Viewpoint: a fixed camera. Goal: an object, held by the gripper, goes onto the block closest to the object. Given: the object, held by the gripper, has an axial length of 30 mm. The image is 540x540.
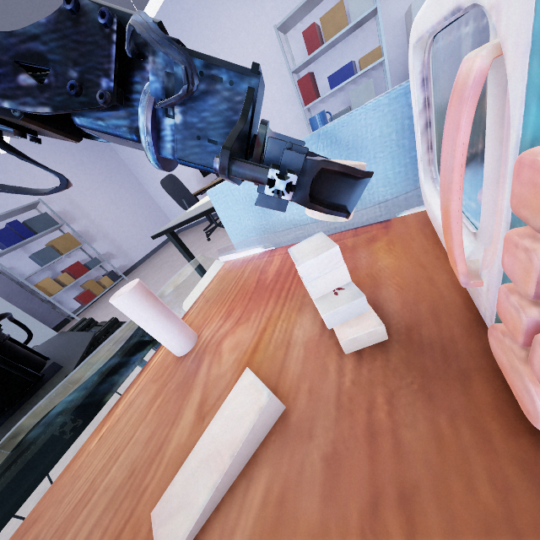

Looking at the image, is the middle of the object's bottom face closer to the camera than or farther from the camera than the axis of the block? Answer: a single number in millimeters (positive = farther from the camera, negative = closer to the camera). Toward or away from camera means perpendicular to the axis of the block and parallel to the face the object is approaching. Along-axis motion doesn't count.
0
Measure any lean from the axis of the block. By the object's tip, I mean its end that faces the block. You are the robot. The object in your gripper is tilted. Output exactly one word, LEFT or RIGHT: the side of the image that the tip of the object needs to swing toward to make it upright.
RIGHT
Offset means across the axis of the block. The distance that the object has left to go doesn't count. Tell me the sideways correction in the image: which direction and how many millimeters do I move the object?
Left, 19 mm
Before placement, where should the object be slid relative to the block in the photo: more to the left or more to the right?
It should be slid more to the left.
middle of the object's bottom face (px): (328, 214)
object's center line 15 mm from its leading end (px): (333, 189)
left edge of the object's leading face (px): (305, 212)
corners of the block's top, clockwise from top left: (286, 248), (321, 230), (339, 245), (297, 267)
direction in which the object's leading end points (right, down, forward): [-0.04, 0.84, 0.54]
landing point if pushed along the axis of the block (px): (336, 236)
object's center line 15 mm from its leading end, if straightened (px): (320, 192)
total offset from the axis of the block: 19 mm
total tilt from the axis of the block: 29°
